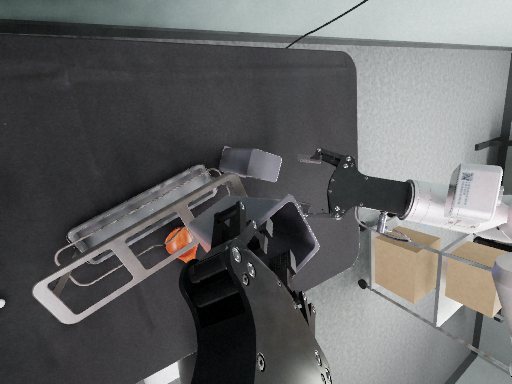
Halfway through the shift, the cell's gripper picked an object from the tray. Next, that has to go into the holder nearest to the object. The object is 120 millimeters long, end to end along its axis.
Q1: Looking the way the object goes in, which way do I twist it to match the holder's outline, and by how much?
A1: Clockwise, 4°
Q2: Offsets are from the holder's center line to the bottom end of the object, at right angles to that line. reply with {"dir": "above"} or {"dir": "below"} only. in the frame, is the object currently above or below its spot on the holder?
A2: {"dir": "below"}
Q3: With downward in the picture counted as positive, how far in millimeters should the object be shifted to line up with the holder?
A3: -11.3 mm
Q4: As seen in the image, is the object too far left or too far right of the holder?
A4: Too far left
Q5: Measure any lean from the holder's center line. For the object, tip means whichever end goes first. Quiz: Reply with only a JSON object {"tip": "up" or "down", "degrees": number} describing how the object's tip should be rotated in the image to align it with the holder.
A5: {"tip": "up", "degrees": 8}
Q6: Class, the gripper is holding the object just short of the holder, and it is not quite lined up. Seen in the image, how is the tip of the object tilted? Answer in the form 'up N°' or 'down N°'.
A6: down 8°
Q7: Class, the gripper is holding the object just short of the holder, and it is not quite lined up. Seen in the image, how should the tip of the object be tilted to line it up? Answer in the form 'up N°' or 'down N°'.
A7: up 8°
